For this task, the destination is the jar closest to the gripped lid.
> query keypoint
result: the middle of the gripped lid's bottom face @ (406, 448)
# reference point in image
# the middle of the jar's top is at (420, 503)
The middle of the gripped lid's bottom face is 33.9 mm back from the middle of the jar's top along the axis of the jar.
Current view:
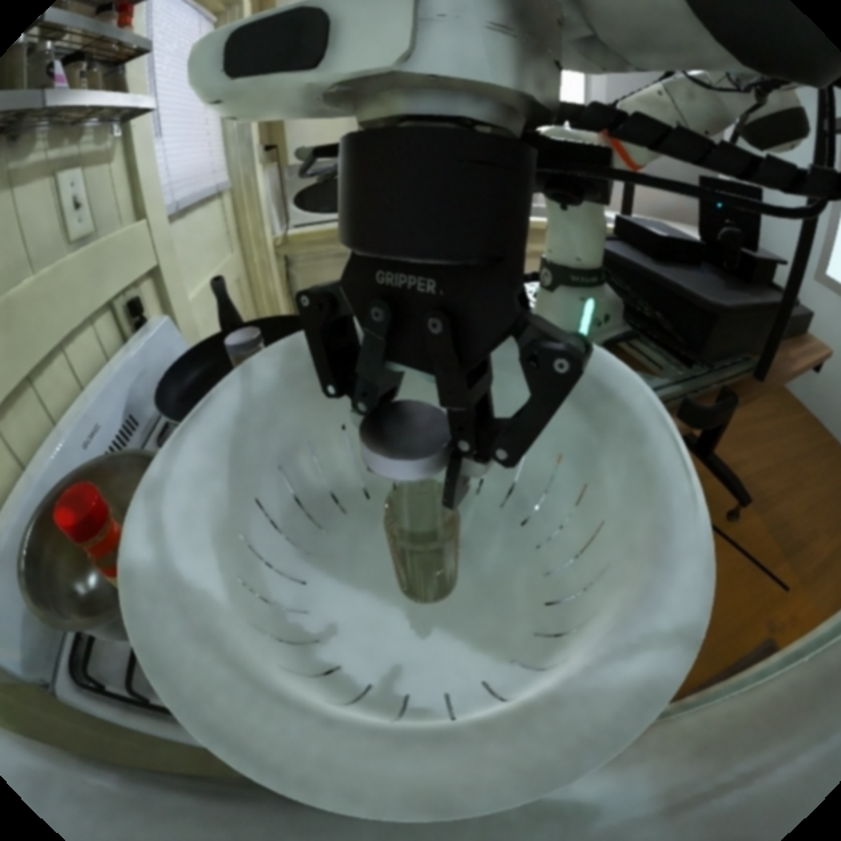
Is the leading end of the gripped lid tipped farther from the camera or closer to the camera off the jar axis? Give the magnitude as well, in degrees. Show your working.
If it were straight, the gripped lid would be seen about 46° from end-on
It's seen about 47° from end-on
Its upper end leans 47 - 46 = 1° farther from the camera, so its leading end points closer to the camera
So: 1° closer
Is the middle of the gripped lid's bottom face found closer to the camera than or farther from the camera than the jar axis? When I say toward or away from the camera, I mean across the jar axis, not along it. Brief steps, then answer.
Leading end at (406, 448), jar at (420, 503)
Gap along the axis ≈ 33.9 mm
Pushed straight on, it lands at (411, 492)
Its miss has a component of 11.6 px farther from the camera
Scale that way ≈ 1.44 px/mm
Offset = 11.6 / 1.44 = 8.1 mm
So: Farther
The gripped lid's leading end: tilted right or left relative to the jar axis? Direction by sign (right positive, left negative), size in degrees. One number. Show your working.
Leading end at (406, 448)
10 mm back along its center line: (406, 432)
If it were straight, that would be at (405, 433)
The difference has a component of 1.4 px right
At about 2.15 px/mm, that's 1.4 / 2.15 = 0.7 mm
Its upper end leans asin(0.7 / 10) = 4° that way, so its leading end points left
So: -4
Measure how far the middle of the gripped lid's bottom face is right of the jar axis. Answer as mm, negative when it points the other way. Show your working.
Leading end at (406, 448), jar at (420, 503)
Gap along the axis ≈ 33.9 mm
Pushed straight on, it lands at (411, 492)
Its miss has a component of 7.4 px left
Scale that way ≈ 1.86 px/mm
Offset = 7.4 / 1.86 = 4.0 mm
So: -4.0
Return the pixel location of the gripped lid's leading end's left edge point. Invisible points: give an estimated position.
(360, 450)
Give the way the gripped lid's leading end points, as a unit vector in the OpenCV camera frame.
[-0.01, 0.79, 0.62]
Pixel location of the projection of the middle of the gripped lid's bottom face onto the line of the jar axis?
(416, 459)
